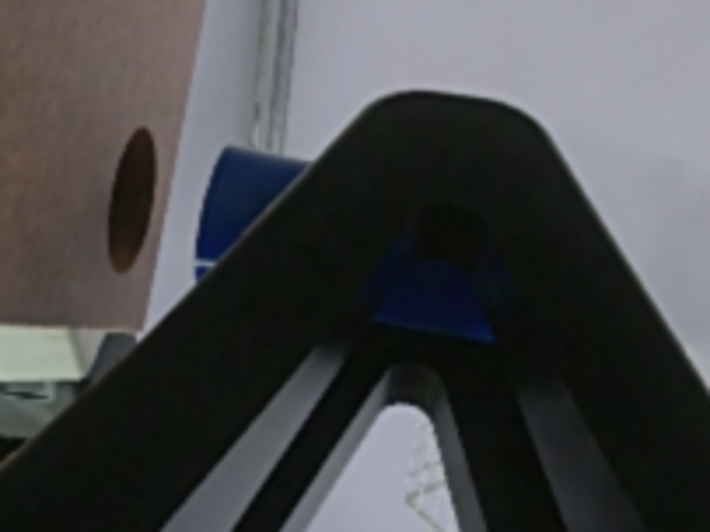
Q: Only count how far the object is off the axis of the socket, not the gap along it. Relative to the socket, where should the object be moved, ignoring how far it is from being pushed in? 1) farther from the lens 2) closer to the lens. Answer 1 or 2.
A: 1
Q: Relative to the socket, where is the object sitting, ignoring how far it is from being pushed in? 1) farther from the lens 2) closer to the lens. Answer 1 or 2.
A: 2
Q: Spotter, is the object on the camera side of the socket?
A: Yes
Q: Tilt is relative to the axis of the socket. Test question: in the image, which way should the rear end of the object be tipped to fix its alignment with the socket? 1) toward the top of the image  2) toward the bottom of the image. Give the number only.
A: 1
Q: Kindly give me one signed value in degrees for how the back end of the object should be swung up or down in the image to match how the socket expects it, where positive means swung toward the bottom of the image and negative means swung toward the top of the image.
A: -3°
